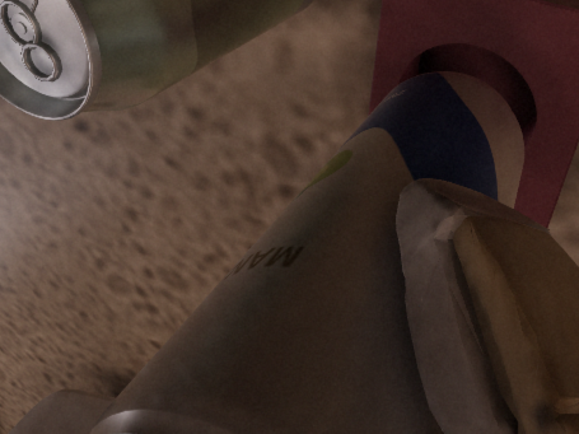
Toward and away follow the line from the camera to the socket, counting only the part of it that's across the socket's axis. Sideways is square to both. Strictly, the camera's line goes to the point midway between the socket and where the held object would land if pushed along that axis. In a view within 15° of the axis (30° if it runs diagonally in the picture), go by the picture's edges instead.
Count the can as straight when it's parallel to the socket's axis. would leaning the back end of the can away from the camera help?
yes
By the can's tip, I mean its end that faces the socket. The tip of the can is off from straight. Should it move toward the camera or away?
toward
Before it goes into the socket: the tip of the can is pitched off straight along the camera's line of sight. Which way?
Away from the lens
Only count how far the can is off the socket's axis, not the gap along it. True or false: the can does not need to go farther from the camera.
False
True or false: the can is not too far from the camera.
True
